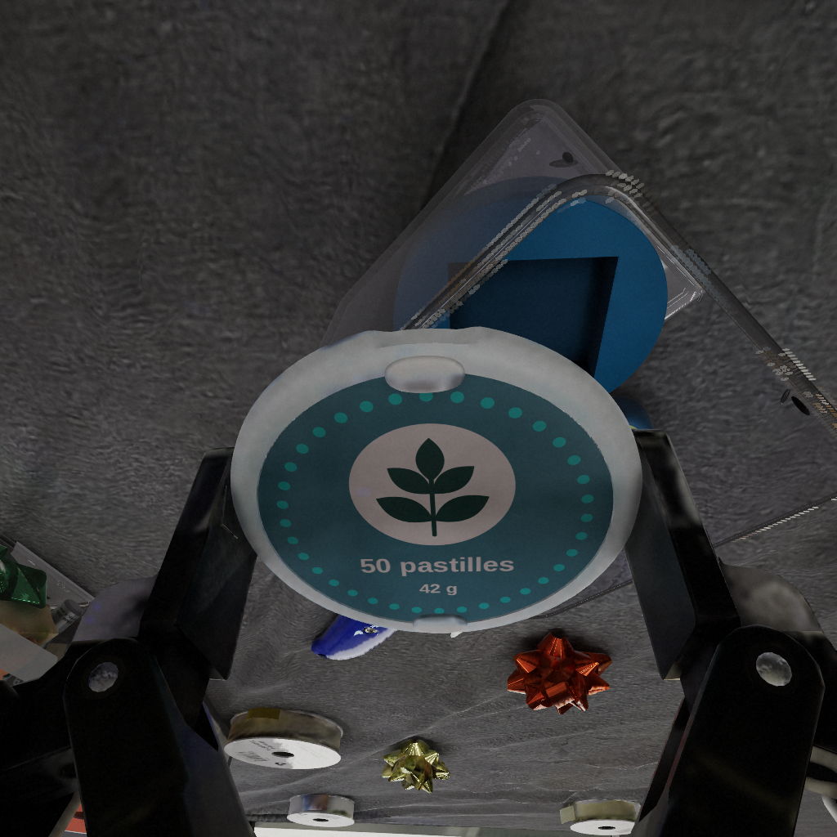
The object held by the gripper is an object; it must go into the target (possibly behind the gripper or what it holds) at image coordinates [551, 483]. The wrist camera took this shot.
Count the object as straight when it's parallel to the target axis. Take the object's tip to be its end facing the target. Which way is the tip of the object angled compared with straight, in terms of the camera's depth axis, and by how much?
Away from the camera, 8°
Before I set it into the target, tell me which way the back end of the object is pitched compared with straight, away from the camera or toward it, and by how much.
Toward the camera by 8°
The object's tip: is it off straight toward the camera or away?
Away, by 8°.
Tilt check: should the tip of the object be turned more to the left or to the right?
right
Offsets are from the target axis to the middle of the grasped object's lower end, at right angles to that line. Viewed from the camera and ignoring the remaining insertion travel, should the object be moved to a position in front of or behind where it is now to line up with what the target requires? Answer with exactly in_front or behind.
behind
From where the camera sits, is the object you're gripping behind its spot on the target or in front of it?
In front
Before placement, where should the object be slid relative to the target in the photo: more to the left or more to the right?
It should be slid more to the right.
